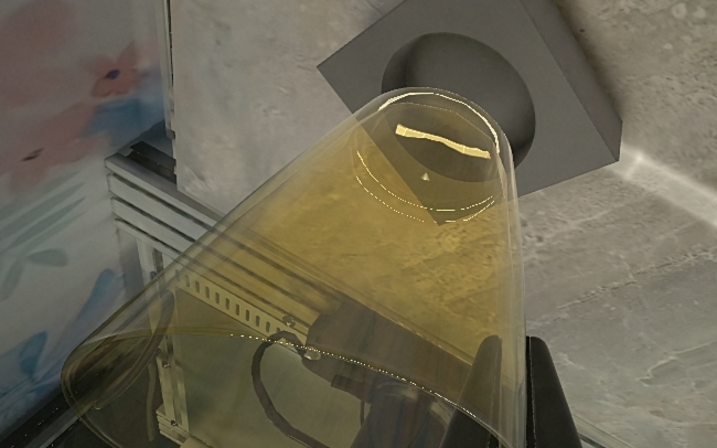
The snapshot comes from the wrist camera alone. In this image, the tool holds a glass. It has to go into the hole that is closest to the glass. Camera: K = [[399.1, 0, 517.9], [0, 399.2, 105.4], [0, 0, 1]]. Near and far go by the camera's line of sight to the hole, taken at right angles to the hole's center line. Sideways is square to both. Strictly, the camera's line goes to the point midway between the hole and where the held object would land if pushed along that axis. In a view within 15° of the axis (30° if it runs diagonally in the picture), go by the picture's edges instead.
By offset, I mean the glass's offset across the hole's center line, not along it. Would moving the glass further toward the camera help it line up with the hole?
Yes
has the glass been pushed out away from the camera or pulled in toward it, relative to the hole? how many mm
pushed out away from the camera, 5.8 mm
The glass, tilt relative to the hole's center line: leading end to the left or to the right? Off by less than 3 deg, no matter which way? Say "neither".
left
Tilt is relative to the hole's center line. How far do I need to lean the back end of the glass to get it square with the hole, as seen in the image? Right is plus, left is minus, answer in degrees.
-11°
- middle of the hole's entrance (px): (455, 113)
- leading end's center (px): (432, 156)
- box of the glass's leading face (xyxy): [353, 85, 512, 214]
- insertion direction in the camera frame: [0.27, -0.42, 0.86]
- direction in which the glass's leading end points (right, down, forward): [0.08, -0.51, 0.86]
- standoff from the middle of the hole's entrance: 21.8 mm
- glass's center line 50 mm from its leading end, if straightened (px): (349, 253)
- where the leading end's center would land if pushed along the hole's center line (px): (456, 128)
